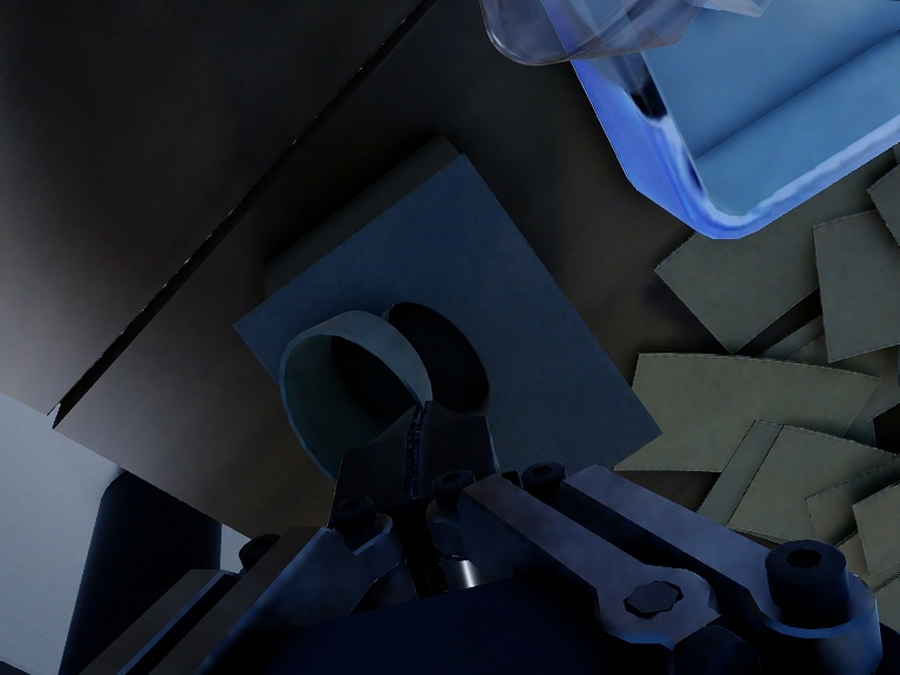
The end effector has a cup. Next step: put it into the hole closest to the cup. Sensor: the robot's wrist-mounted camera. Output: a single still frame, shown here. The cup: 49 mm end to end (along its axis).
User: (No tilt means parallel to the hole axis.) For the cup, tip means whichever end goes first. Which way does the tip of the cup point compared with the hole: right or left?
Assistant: Left
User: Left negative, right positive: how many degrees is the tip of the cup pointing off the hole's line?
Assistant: -2°
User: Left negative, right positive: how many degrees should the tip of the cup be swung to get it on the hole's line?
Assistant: 2°
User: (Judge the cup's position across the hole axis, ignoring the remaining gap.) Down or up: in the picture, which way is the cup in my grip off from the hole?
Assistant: up
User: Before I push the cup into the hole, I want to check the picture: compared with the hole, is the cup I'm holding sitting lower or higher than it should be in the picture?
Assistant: higher
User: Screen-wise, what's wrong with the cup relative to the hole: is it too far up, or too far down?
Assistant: It's too far up on the screen.
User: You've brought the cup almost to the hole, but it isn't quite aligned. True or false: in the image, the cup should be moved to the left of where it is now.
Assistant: False
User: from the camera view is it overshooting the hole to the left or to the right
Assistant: to the left
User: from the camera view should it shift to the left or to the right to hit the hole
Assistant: to the right
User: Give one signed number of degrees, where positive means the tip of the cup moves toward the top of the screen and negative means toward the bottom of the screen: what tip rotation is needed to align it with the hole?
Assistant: -3
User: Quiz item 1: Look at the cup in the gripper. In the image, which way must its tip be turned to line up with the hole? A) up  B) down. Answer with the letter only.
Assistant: B
